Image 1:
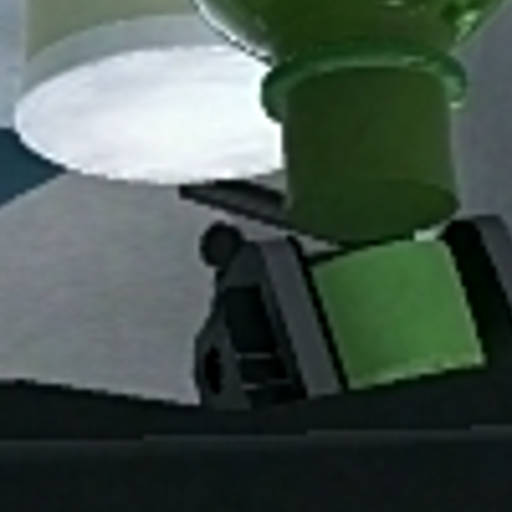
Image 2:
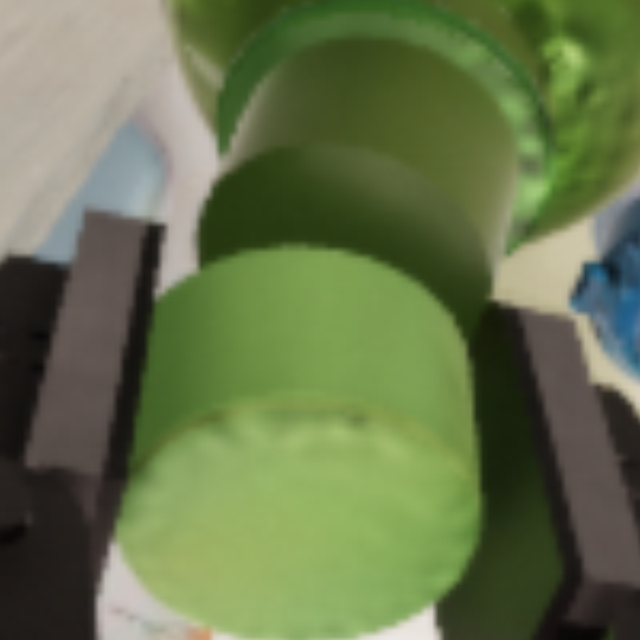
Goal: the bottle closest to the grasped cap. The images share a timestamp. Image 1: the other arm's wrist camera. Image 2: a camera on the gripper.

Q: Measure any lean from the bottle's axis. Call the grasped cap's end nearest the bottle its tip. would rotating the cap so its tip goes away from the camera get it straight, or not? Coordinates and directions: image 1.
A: yes

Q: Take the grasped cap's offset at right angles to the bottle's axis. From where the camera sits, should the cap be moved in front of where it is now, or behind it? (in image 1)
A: in front

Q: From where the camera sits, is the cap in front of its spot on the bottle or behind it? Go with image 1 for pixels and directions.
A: behind

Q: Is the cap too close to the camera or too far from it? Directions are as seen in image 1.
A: Too far

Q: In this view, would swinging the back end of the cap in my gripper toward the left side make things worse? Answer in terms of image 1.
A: No

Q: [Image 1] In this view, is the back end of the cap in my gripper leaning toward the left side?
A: No

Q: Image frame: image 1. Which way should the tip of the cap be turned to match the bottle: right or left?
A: Right

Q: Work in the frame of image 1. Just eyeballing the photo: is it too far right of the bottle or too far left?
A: It's too far left.

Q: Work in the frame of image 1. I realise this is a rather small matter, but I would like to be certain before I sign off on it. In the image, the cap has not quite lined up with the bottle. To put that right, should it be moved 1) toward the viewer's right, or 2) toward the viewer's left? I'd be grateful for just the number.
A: 1

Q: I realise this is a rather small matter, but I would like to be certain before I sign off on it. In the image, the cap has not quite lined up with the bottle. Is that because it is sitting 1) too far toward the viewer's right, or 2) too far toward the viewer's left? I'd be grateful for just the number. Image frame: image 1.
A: 2
